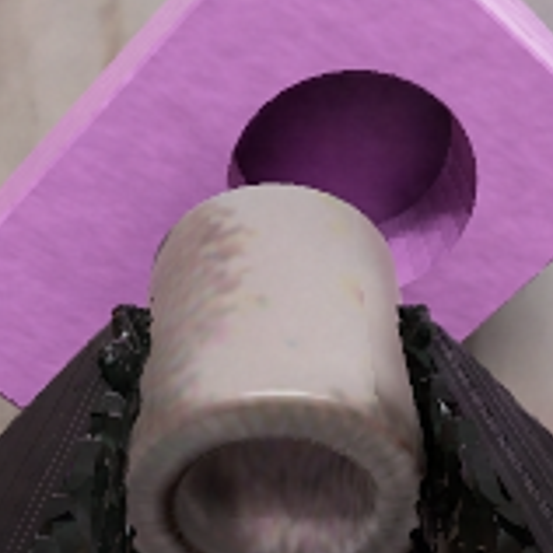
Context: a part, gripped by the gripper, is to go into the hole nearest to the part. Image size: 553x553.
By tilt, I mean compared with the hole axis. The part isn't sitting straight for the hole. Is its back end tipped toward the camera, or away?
Away
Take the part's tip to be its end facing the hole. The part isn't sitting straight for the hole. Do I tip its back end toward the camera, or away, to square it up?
Toward
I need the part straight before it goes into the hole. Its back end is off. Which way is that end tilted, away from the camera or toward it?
Away from the camera.
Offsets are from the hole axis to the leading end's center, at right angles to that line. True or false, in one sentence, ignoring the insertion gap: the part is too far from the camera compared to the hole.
True, it is too far from the camera.
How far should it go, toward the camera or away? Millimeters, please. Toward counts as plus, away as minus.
+3.1 mm
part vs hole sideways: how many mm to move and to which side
10.5 mm, right
